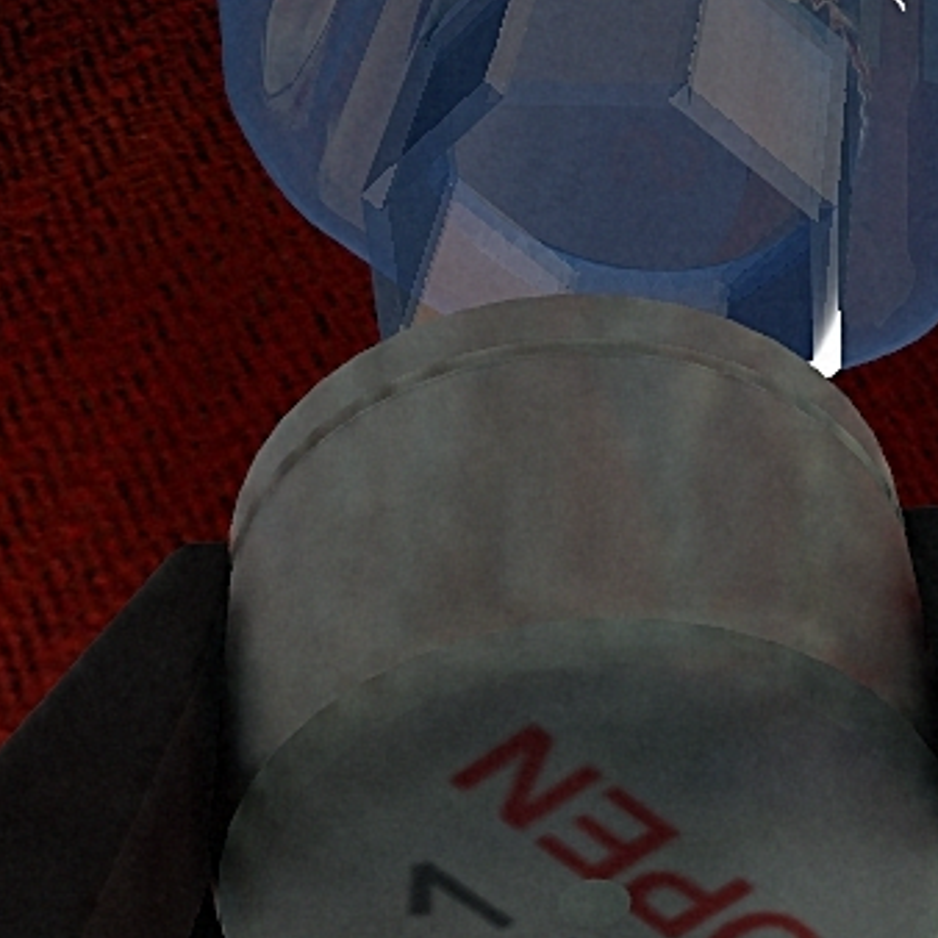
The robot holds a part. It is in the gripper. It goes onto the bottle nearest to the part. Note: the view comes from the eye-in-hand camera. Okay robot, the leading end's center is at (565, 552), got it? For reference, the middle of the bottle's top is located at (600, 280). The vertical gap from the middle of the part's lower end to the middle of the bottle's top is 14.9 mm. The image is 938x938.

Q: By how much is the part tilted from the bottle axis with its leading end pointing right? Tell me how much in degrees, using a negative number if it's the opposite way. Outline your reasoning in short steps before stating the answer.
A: Leading end at (565, 552)
10 mm back along its center line: (578, 717)
If it were straight, that would be at (533, 714)
The difference has a component of 45.2 px right
At about 22.61 px/mm, that's 45.2 / 22.61 = 2.0 mm
Its back end leans asin(2.0 / 10) = 12° that way, so its leading end points left
Answer: -12
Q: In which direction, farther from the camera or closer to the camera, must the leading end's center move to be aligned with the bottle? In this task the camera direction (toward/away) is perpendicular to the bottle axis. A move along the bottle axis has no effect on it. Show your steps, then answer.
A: Leading end at (565, 552), bottle at (600, 280)
Gap along the axis ≈ 14.9 mm
Pushed straight on, it lands at (604, 353)
Its miss has a component of 70.1 px farther from the camera
Scale that way ≈ 14.77 px/mm
Offset = 70.1 / 14.77 = 4.7 mm
Answer: Closer
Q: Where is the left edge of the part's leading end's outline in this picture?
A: (230, 527)
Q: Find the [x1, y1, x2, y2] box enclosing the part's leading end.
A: [231, 288, 897, 782]
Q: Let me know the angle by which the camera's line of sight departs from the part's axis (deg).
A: 45°
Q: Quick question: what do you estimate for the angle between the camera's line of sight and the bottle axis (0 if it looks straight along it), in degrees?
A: 38°
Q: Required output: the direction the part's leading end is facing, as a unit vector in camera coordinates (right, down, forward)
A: [-0.05, -0.48, 0.88]
